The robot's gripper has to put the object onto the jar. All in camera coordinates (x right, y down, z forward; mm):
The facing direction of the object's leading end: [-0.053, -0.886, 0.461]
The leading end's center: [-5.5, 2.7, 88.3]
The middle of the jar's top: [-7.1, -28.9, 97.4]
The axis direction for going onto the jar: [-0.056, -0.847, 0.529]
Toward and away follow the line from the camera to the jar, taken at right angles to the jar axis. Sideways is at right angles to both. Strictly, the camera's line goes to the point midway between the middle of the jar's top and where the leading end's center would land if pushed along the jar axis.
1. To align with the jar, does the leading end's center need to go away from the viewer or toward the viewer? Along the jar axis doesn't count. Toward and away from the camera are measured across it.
Toward
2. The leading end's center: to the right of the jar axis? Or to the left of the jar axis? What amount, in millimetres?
0.2 mm right
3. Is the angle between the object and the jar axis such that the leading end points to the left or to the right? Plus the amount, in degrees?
0°
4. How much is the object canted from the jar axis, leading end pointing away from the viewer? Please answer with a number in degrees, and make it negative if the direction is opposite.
-5
